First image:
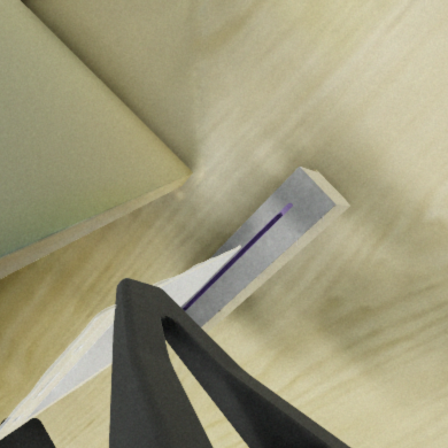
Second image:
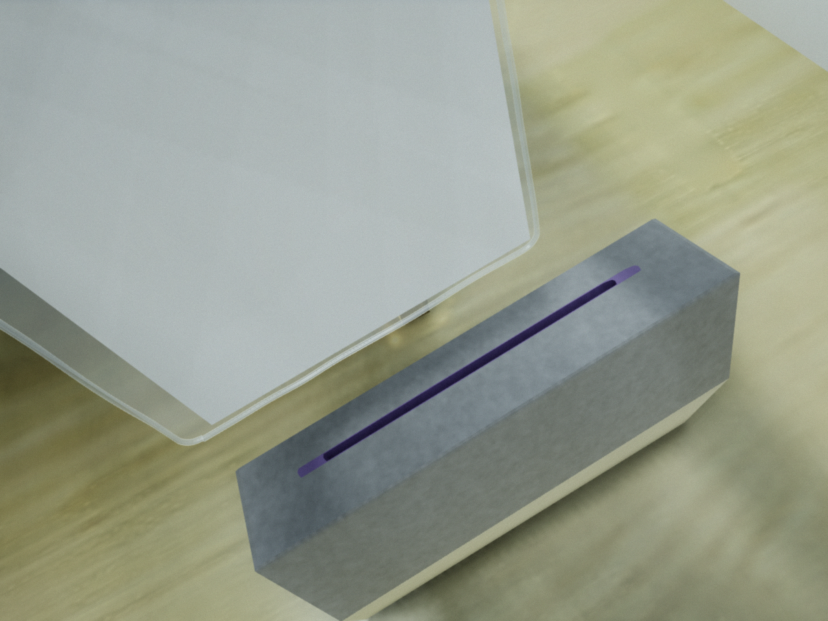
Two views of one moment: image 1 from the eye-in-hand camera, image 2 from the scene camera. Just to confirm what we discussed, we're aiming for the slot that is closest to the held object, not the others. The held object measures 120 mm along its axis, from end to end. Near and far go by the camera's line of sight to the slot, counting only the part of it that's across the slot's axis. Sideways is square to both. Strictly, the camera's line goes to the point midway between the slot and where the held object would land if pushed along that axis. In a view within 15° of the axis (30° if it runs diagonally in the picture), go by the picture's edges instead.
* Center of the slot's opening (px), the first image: (227, 266)
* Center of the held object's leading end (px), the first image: (190, 296)
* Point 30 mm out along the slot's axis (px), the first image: (203, 272)
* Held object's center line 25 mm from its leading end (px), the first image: (170, 309)
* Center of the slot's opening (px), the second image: (471, 367)
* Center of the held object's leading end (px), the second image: (370, 343)
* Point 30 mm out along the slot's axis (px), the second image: (429, 276)
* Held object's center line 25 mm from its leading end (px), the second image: (312, 256)
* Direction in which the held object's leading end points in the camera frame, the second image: [0.29, 0.57, 0.77]
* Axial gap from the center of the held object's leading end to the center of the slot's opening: 25.8 mm
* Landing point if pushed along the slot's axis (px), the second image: (416, 414)
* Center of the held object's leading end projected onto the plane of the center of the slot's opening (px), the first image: (212, 289)

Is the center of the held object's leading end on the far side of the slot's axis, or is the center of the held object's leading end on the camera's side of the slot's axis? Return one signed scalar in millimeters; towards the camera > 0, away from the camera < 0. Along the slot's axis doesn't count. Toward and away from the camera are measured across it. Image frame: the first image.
-12.8

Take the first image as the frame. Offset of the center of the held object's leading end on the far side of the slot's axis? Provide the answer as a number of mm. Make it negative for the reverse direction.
+12.8

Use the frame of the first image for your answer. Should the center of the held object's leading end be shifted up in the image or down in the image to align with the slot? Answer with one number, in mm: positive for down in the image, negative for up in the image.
-9.8

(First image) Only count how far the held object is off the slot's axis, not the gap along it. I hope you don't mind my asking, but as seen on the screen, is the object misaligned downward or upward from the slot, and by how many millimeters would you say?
Downward, 9.8 mm

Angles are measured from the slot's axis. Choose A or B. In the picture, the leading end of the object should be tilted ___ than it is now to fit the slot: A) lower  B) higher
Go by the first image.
A

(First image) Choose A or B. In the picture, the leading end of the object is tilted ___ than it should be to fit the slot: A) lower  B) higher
B

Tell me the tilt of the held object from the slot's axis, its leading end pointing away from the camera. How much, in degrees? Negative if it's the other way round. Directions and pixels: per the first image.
+3.1

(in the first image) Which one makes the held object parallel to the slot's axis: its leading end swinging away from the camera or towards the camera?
Towards
